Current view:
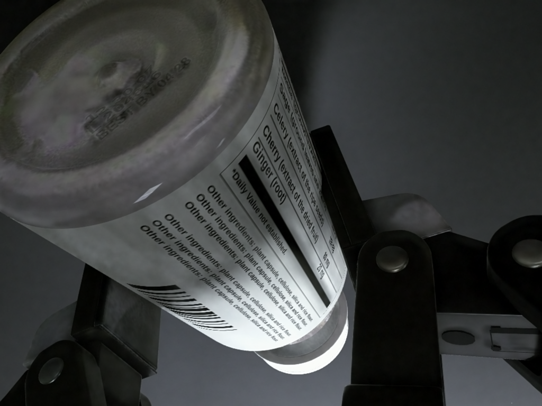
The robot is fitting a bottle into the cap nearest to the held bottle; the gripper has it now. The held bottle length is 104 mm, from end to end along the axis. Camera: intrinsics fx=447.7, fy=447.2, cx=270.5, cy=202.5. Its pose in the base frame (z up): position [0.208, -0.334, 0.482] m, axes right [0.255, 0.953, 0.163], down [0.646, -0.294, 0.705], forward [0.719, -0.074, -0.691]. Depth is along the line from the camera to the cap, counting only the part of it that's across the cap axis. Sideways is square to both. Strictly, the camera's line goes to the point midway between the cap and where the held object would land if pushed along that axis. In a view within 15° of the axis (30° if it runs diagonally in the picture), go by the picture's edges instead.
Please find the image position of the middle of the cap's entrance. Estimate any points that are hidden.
(293, 311)

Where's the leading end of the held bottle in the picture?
(284, 291)

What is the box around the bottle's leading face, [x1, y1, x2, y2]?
[235, 243, 336, 345]

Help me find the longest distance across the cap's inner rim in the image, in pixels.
93

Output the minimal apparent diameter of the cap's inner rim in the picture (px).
82

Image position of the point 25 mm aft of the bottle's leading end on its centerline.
(263, 264)

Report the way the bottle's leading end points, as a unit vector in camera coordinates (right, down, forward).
[0.28, 0.48, 0.83]

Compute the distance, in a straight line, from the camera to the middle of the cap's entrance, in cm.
17.6 cm

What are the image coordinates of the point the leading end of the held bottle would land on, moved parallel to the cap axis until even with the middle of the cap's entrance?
(299, 322)

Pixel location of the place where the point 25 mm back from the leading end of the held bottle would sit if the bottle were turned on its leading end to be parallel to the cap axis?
(265, 249)

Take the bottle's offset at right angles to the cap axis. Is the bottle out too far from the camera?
No

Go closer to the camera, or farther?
Farther.

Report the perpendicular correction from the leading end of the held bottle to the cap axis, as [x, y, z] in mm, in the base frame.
[0.0, -1.3, -5.0]

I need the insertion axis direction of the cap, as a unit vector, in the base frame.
[1.00, 0.00, 0.00]

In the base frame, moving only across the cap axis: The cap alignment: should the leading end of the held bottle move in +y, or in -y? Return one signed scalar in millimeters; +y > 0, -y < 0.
-1.3

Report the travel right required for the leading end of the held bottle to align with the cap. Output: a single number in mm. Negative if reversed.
-0.3

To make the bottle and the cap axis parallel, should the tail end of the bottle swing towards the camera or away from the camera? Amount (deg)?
10 deg away

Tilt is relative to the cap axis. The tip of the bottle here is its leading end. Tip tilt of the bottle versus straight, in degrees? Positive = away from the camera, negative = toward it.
+10°
